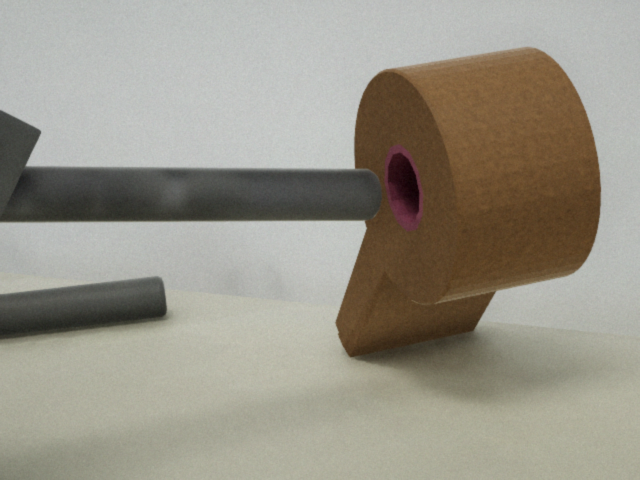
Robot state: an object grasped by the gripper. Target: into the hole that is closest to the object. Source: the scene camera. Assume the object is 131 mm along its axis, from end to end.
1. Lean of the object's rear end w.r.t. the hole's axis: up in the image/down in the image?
Up

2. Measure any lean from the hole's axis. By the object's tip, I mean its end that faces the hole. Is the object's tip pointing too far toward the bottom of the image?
Yes

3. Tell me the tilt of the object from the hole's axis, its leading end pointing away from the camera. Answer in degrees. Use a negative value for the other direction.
7

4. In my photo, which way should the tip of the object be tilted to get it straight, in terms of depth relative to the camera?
Toward the camera

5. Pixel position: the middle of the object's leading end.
(372, 194)

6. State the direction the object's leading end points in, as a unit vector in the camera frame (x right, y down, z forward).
[0.88, -0.01, 0.47]

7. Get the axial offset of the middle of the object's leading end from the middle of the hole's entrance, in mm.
7.4 mm

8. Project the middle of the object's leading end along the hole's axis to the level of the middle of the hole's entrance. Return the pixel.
(403, 189)

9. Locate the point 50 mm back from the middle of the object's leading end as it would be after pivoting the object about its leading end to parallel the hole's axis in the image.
(151, 235)

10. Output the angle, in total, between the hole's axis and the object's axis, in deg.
11 degrees
